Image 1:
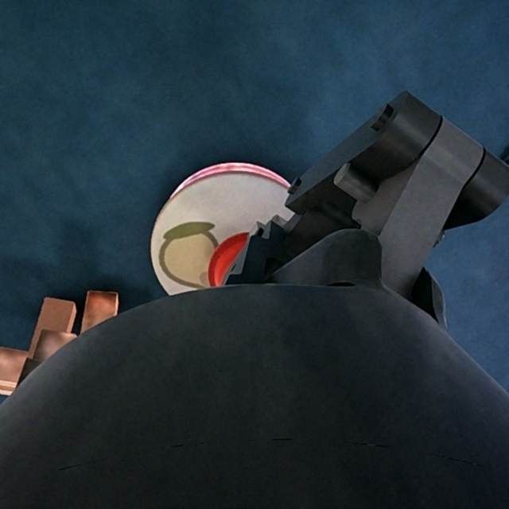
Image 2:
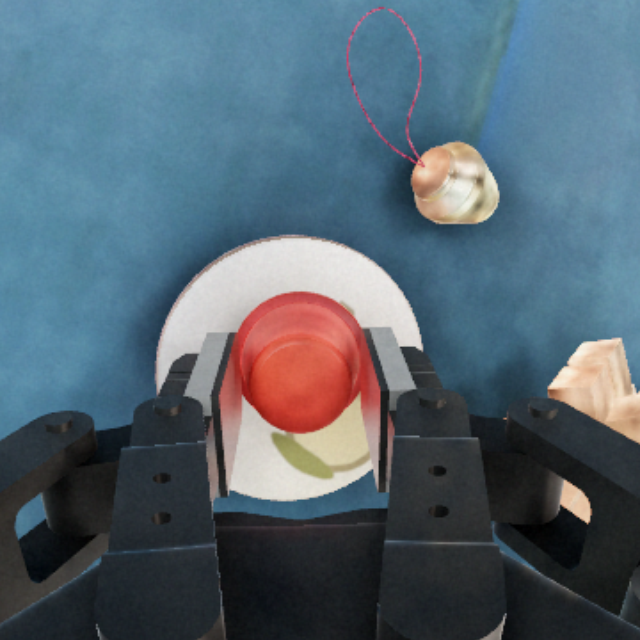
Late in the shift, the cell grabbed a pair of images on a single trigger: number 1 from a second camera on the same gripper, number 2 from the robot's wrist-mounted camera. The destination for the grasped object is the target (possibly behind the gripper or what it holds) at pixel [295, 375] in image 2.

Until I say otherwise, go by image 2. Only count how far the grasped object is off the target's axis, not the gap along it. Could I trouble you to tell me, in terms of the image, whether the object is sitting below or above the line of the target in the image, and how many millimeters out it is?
Above, 6.0 mm

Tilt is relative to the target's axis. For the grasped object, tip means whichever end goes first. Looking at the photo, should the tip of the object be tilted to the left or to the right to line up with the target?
To the left.

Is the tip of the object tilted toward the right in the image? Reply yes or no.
yes
